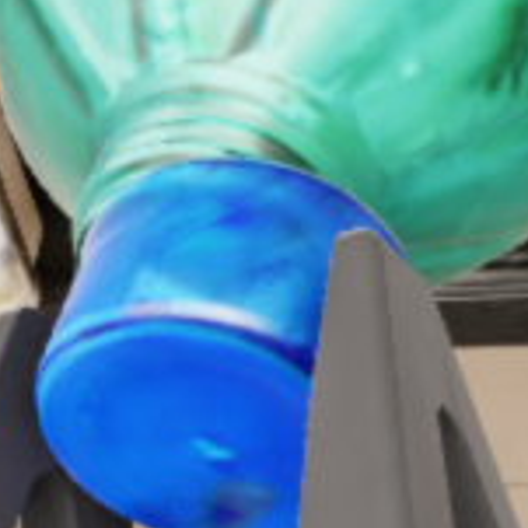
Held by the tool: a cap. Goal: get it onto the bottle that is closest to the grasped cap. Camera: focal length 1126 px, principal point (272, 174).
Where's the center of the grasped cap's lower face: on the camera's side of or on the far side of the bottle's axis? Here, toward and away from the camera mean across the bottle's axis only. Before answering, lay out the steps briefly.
Leading end at (251, 290), bottle at (193, 292)
Gap along the axis ≈ 1.7 mm
Pushed straight on, it lands at (255, 279)
Its miss has a component of 32.6 px towards the camera
Scale that way ≈ 6.82 px/mm
Offset = 32.6 / 6.82 = 4.8 mm
Final answer: Camera's side
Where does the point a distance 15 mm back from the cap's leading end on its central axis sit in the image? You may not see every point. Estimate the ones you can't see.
(218, 401)
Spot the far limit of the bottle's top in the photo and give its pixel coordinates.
(166, 373)
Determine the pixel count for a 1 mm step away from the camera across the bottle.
6.7
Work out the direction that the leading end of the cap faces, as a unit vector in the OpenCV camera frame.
[0.19, -0.59, 0.78]
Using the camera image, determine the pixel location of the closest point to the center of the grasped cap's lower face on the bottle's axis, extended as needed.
(189, 303)
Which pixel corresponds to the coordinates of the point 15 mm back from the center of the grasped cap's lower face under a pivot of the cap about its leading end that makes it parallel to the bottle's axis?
(216, 400)
